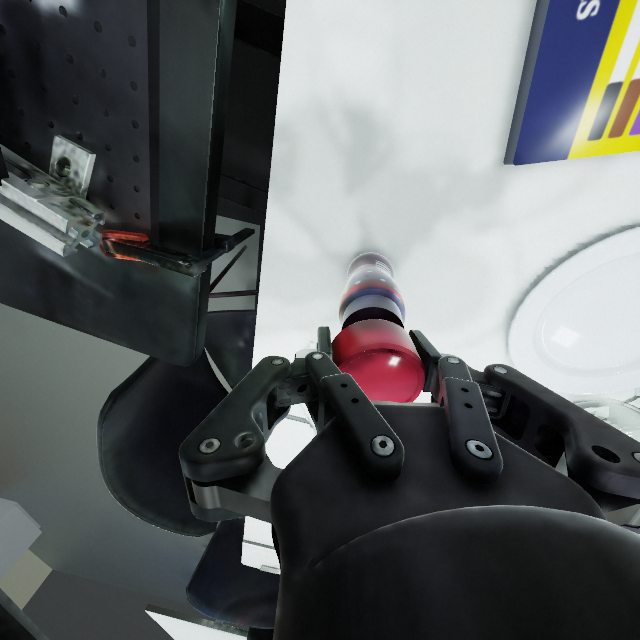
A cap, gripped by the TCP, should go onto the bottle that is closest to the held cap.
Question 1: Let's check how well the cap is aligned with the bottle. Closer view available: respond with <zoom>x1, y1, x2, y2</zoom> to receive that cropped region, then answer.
<zoom>310, 290, 430, 410</zoom>
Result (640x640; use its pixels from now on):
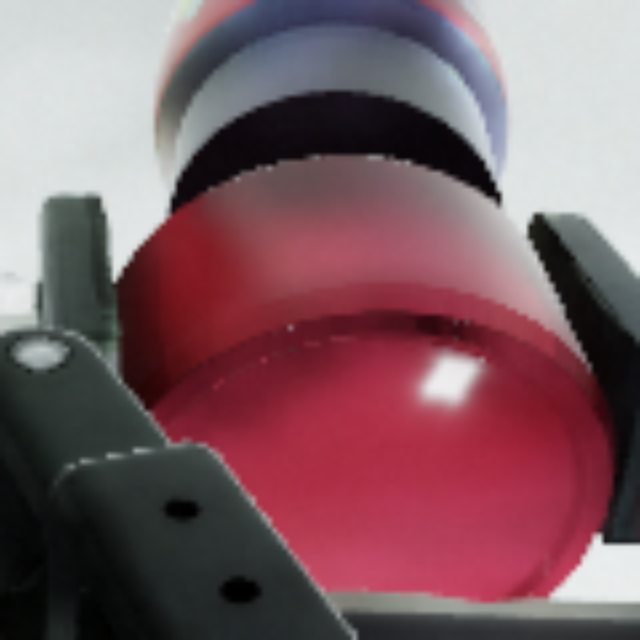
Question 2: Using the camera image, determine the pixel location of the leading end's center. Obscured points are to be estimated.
[320, 342]
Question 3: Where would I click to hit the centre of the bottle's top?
[332, 238]
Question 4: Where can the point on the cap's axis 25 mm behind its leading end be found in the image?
[351, 495]
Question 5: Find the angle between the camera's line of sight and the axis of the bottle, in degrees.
34°
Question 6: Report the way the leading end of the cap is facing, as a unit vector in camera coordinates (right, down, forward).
[0.04, -0.50, 0.87]
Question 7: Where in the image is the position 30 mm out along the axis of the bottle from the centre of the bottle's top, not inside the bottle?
[342, 397]
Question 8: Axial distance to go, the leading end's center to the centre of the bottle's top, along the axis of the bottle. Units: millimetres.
17 mm
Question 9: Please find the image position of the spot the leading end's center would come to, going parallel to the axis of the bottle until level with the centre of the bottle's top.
[316, 260]
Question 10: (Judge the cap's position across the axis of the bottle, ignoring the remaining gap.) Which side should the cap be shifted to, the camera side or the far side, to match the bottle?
The camera side, 3 mm.
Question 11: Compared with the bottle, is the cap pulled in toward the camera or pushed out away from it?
Pushed out
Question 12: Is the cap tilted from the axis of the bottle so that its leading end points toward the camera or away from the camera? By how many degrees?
Away, 1°
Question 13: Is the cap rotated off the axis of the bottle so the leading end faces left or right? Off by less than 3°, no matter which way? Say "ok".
Left
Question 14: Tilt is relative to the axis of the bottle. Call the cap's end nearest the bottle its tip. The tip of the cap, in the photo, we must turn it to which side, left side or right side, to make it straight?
right
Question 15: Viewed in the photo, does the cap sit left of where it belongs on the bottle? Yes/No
Yes
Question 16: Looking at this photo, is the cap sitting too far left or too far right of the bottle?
It's sitting too far left.
